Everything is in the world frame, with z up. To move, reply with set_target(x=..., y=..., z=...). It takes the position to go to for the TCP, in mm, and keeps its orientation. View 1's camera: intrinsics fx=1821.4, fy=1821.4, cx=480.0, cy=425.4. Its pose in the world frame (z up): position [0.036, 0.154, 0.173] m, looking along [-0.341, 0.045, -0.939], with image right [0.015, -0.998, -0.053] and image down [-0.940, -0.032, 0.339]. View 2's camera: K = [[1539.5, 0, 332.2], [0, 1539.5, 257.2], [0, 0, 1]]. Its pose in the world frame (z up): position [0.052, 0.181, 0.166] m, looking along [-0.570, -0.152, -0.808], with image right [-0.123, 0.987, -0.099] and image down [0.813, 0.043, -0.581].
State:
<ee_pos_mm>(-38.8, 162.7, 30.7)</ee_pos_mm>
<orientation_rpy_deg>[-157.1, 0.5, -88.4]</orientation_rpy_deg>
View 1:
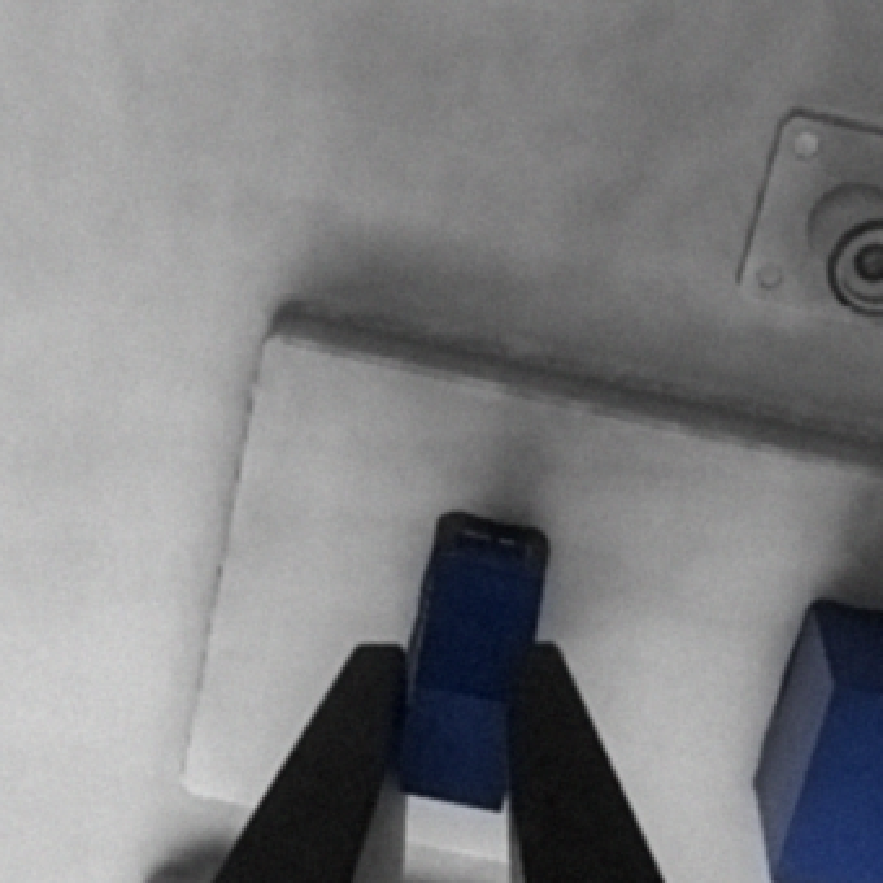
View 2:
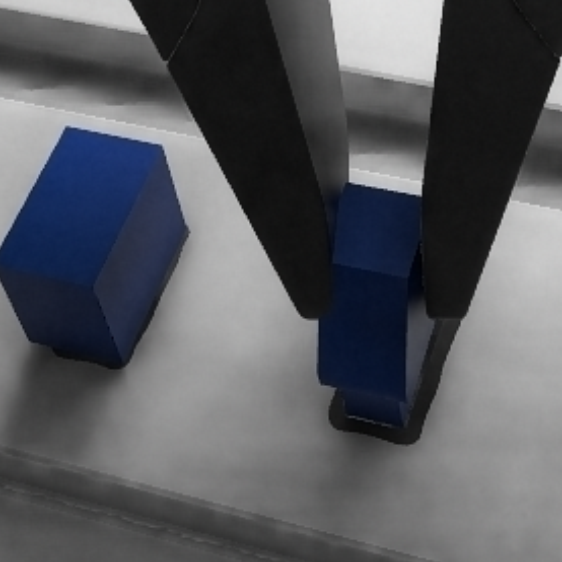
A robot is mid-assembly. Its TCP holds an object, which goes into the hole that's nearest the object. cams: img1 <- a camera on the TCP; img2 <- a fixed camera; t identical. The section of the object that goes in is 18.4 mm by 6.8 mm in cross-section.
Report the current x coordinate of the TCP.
-38.8 mm

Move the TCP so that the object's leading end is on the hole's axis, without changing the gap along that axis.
set_target(x=-39.0, y=163.0, z=30.7)

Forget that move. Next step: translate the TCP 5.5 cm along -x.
set_target(x=-93.8, y=162.7, z=30.7)
